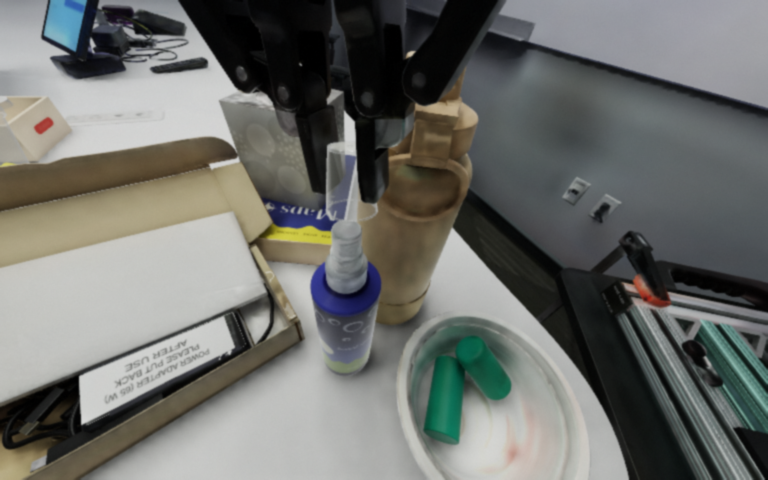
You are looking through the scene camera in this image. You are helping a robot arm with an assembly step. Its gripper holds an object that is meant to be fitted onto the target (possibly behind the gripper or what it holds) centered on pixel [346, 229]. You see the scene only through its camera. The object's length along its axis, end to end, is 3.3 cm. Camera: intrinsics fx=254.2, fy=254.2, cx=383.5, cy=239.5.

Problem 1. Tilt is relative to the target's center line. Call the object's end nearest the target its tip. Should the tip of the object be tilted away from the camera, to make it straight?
Yes

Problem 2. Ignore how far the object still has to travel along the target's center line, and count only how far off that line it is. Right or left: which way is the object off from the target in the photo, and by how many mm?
Right, 3 mm

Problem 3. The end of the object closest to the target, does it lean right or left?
It leans right.

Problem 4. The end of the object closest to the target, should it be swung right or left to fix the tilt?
It should be swung left.

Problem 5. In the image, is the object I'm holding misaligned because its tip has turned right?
Yes
